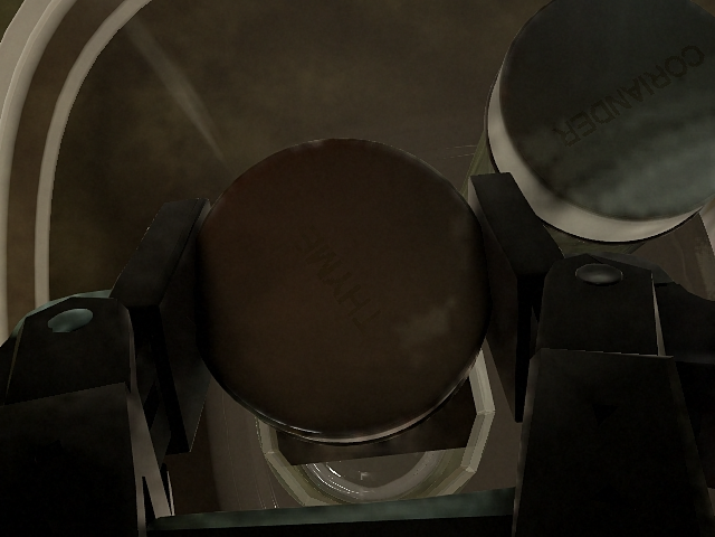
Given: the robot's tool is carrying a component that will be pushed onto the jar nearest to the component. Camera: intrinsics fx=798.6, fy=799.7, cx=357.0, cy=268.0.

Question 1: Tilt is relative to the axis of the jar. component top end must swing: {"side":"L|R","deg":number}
{"side":"R","deg":2}

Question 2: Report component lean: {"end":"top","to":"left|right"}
{"end":"top","to":"left"}

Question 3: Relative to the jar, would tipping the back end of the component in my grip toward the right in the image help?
Yes

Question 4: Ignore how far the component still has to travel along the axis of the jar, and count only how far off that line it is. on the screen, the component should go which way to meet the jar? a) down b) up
a

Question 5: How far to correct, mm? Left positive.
-5 mm

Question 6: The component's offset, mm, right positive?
-5 mm

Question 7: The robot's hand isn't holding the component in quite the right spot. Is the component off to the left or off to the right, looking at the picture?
It's off to the left.
